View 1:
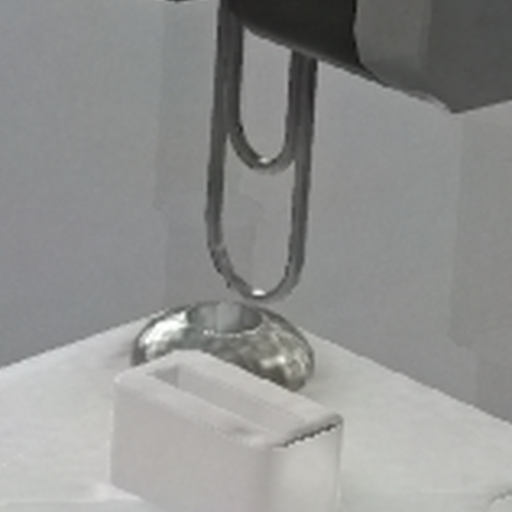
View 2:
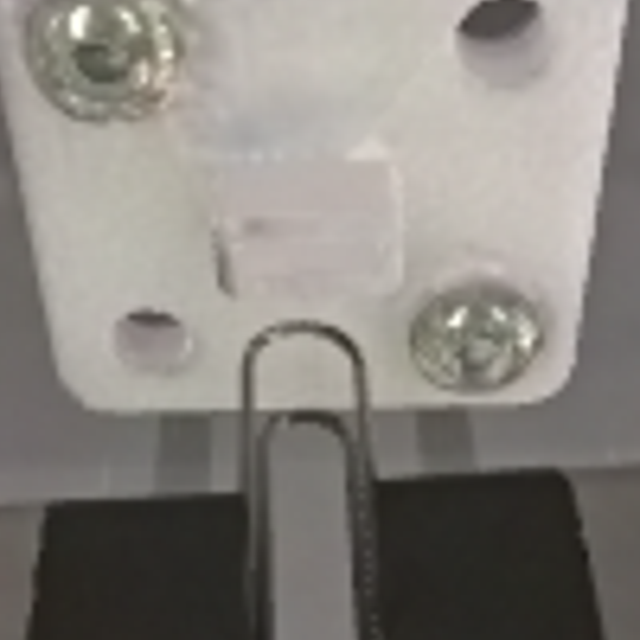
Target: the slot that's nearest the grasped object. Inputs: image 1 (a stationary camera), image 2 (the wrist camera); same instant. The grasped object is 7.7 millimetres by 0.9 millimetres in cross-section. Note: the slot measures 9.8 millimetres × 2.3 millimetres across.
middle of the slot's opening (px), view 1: (228, 397)
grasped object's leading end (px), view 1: (250, 303)
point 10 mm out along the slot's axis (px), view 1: (238, 228)
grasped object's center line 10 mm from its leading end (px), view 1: (261, 132)
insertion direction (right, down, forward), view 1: [-0.08, 0.91, 0.41]
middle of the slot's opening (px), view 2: (309, 258)
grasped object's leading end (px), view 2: (302, 322)
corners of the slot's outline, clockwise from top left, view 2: (234, 246), (383, 243), (383, 270), (236, 273)
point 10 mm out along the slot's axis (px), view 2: (311, 361)
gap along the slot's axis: 5.6 mm
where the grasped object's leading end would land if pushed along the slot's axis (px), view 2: (301, 267)
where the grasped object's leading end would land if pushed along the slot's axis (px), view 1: (244, 397)
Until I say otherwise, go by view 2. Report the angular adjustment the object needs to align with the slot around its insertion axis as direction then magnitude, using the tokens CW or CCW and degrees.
CCW 4.3
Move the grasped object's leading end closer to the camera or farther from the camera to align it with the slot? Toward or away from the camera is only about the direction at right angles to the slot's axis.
closer
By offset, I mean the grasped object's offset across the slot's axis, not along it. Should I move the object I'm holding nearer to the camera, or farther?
I should move it nearer.
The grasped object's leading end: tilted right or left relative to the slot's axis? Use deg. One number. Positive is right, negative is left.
-1.1
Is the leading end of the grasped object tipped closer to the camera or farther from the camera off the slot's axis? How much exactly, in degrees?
1.2° closer
